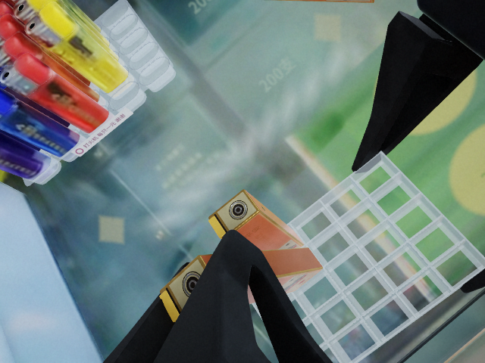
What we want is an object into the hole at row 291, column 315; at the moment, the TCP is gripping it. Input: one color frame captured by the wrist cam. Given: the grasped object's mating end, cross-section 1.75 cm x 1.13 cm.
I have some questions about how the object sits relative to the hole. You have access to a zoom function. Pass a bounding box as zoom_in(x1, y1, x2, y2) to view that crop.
zoom_in(230, 190, 360, 320)
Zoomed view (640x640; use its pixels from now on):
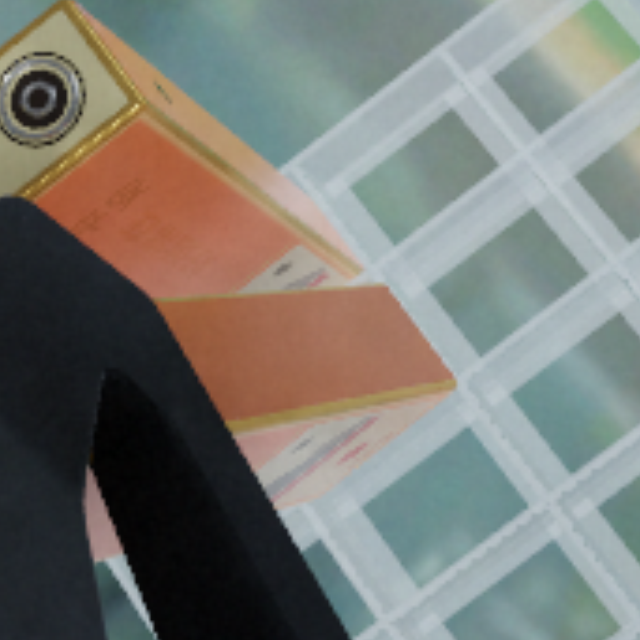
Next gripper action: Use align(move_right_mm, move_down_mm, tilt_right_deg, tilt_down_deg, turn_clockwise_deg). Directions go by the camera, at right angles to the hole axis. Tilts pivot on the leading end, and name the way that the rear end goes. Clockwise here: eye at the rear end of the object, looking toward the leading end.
align(1.1, 7.6, 10, -10, -1)
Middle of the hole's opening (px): [421, 500]
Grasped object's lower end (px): [350, 390]
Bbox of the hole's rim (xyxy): [306, 387, 540, 615]
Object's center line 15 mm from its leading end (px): [280, 403]
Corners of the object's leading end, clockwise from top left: [242, 396], [385, 278], [463, 384], [315, 502]
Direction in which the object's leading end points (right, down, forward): [0.50, 0.11, 0.86]
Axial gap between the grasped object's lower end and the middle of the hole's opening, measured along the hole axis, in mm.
Hard to tell from nearly end-on: roughly 13 to 36 mm. A side view would settle it.
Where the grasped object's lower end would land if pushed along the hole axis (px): [405, 420]
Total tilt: 14.5°
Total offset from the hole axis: 7.7 mm
